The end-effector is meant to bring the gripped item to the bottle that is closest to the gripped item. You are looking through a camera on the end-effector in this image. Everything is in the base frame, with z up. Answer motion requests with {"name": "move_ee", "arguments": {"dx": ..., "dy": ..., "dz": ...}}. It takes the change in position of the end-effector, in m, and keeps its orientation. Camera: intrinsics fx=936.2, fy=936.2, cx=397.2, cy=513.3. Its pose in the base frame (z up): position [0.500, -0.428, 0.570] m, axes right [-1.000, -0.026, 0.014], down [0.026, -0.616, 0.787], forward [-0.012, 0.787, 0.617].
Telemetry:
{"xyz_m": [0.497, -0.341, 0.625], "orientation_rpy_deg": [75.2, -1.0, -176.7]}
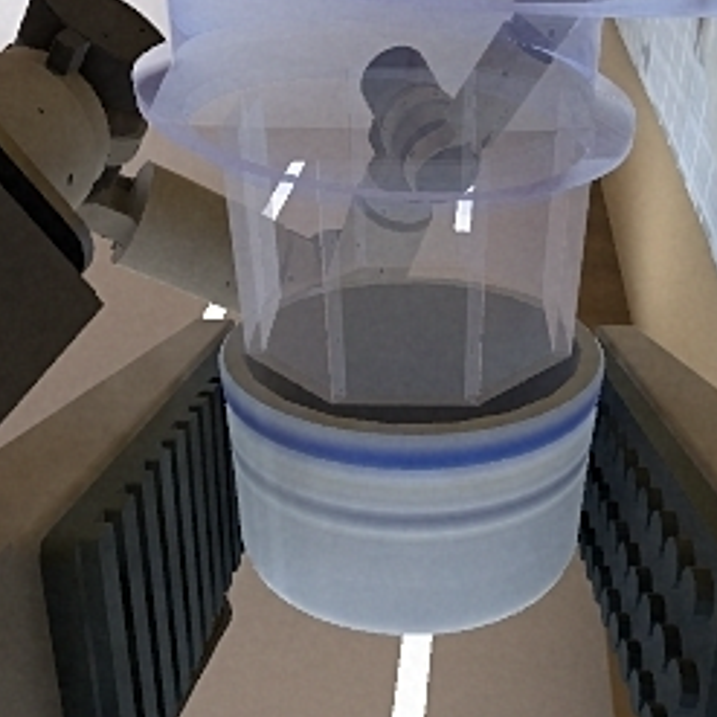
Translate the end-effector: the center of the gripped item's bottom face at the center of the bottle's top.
{"name": "move_ee", "arguments": {"dx": 0.000, "dy": -0.002, "dz": -0.003}}
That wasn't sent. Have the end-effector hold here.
{"name": "move_ee", "arguments": {"dx": 0.000, "dy": 0.000, "dz": 0.000}}
